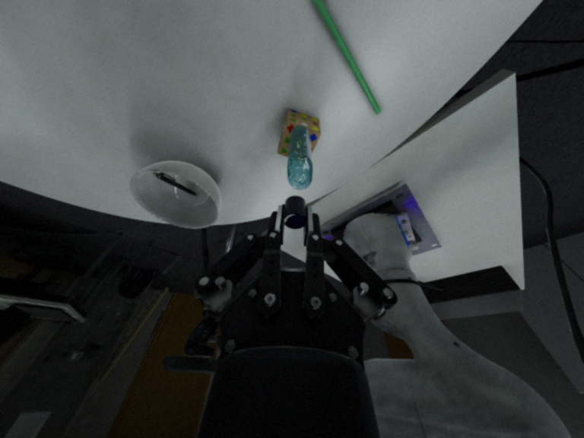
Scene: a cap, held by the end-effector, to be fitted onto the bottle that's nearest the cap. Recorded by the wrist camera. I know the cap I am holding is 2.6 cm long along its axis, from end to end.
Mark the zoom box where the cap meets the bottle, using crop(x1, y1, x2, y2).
crop(250, 150, 350, 250)
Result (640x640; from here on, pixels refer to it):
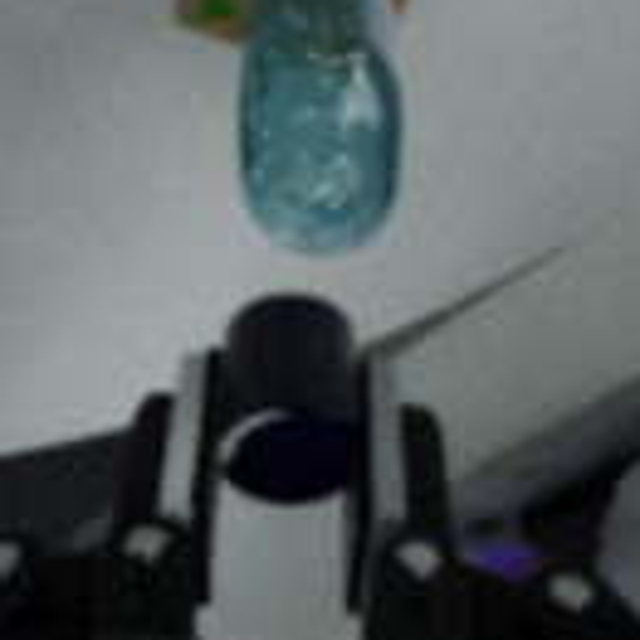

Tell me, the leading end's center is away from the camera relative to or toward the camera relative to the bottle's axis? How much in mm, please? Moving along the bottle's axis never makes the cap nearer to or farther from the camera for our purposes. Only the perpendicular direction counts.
away, 7.8 mm

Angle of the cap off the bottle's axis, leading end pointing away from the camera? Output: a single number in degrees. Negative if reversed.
2

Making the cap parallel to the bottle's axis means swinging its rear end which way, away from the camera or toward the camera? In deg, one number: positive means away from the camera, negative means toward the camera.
2

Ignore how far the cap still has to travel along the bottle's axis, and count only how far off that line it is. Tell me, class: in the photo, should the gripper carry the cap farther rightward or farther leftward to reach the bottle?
It should carry it farther rightward.

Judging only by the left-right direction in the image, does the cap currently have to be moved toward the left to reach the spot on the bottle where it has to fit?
No
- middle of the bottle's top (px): (316, 165)
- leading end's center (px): (289, 343)
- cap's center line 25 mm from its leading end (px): (290, 453)
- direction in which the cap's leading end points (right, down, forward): [0.01, -0.74, 0.68]
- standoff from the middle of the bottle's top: 39.3 mm
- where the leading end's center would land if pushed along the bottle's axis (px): (293, 200)
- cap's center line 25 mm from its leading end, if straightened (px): (287, 456)
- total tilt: 2°
